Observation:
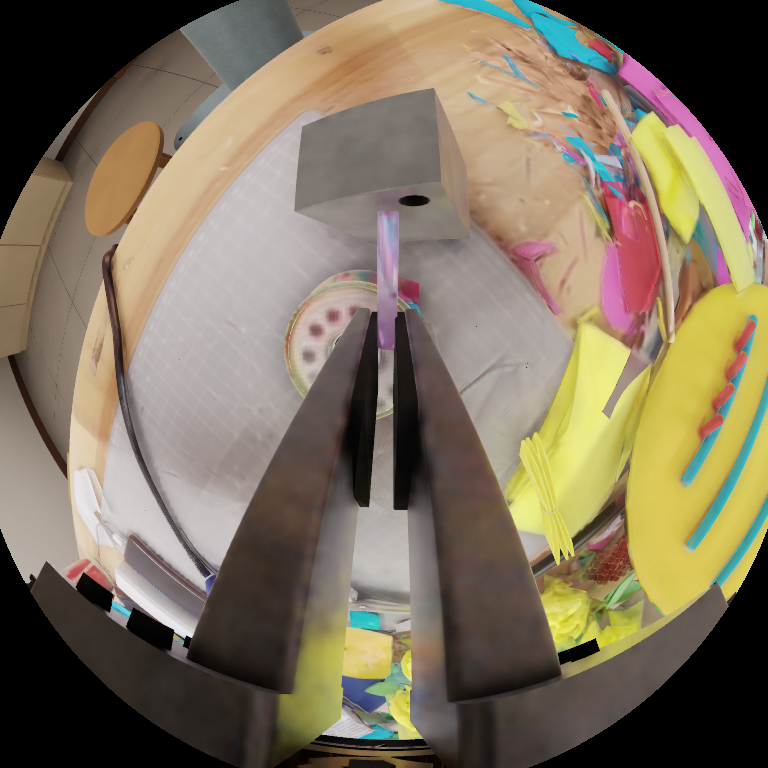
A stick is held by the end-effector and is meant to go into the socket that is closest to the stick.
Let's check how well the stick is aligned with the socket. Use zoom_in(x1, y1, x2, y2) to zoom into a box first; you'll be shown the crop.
zoom_in(290, 170, 460, 340)
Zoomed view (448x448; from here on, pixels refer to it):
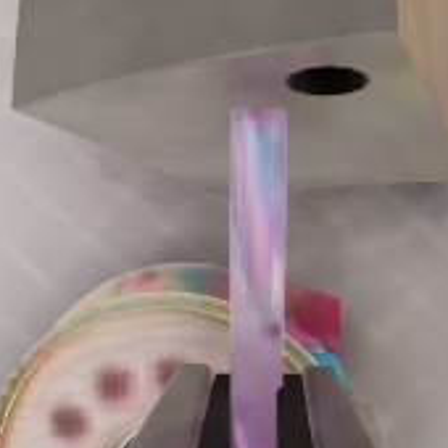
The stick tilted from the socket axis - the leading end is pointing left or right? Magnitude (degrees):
Right, 1.1°
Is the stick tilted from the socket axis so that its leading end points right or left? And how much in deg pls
Right, 1.1°
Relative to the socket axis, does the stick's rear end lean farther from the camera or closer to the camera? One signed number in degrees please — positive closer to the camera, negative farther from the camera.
-13.7
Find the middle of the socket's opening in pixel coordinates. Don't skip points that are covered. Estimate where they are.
(327, 81)
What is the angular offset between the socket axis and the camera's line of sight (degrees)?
67.1°
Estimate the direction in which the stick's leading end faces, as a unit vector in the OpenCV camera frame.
[0.01, -0.88, -0.47]
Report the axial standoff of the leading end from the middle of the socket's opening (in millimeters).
3 mm
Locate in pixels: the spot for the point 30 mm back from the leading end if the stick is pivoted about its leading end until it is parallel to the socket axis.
(258, 386)
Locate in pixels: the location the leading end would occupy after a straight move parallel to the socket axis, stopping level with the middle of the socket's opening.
(259, 88)
